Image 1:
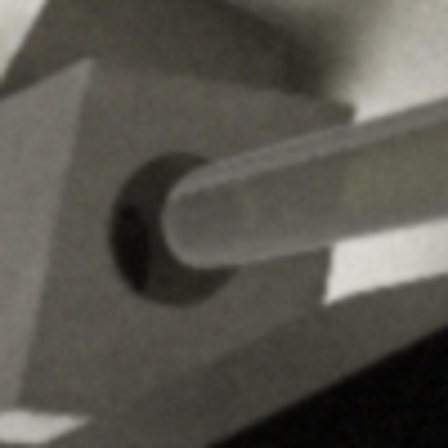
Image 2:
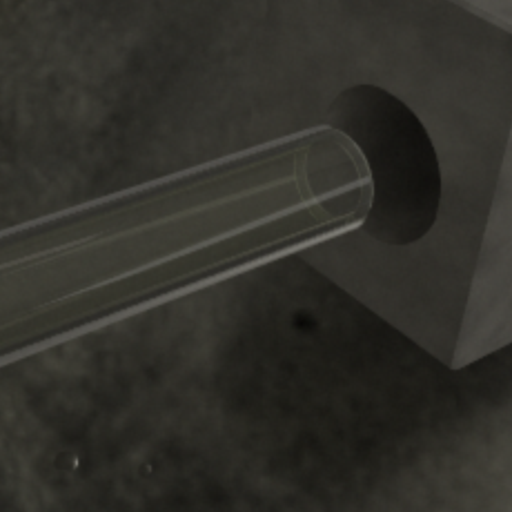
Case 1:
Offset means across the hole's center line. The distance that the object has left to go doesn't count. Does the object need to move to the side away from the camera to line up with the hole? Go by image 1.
No
